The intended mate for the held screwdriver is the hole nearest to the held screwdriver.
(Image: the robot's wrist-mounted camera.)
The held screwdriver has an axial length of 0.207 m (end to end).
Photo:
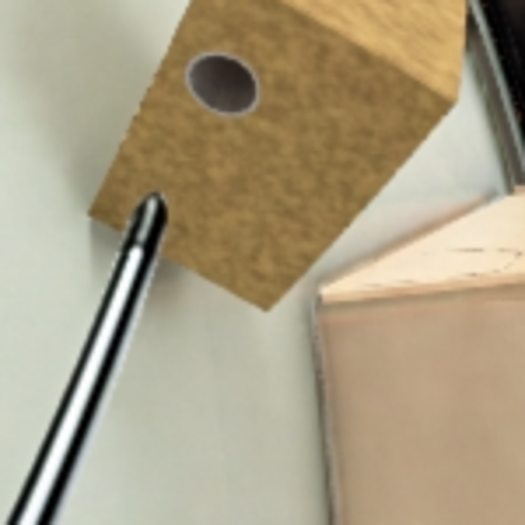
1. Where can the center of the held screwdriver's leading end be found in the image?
(157, 195)
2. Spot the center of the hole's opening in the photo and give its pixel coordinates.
(223, 85)
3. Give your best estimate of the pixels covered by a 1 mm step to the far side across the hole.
5.0
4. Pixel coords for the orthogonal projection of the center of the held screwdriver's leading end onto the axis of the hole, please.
(177, 190)
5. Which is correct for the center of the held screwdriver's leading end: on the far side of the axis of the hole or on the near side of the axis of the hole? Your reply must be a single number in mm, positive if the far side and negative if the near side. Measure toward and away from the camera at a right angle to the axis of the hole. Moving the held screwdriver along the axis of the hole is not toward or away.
2.5
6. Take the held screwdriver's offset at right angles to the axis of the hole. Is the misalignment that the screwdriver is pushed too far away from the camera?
Yes
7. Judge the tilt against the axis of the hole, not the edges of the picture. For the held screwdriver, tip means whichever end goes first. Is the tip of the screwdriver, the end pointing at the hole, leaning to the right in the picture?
No
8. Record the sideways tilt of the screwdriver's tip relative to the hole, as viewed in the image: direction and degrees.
Left, 3.2°
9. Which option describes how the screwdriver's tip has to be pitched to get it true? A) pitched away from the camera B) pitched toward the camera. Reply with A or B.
B
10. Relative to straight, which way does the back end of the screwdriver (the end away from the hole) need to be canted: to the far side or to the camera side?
Far side
